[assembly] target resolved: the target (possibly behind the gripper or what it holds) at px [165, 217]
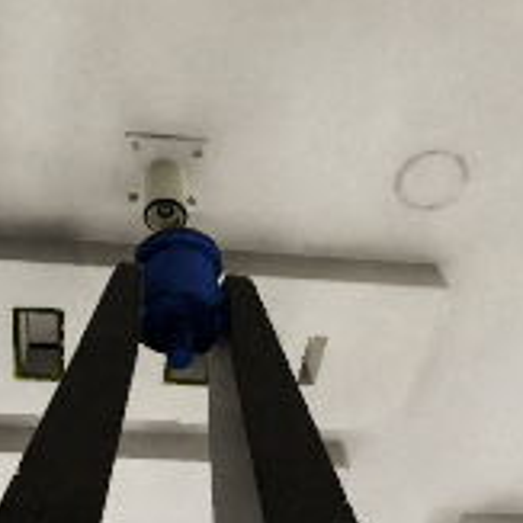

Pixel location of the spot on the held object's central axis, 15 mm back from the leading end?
[179, 323]
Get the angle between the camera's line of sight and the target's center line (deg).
37
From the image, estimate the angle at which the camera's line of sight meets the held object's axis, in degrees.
40
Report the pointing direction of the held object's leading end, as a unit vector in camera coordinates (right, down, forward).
[-0.02, -0.51, 0.86]
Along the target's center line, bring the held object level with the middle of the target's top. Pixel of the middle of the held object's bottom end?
[175, 203]
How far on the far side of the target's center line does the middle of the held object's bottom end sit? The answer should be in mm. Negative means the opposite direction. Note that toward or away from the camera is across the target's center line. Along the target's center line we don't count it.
-3.3
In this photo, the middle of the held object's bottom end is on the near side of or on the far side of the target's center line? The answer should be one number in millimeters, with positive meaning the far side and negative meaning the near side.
-3.3
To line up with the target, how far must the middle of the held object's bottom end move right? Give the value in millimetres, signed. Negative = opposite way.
-2.1
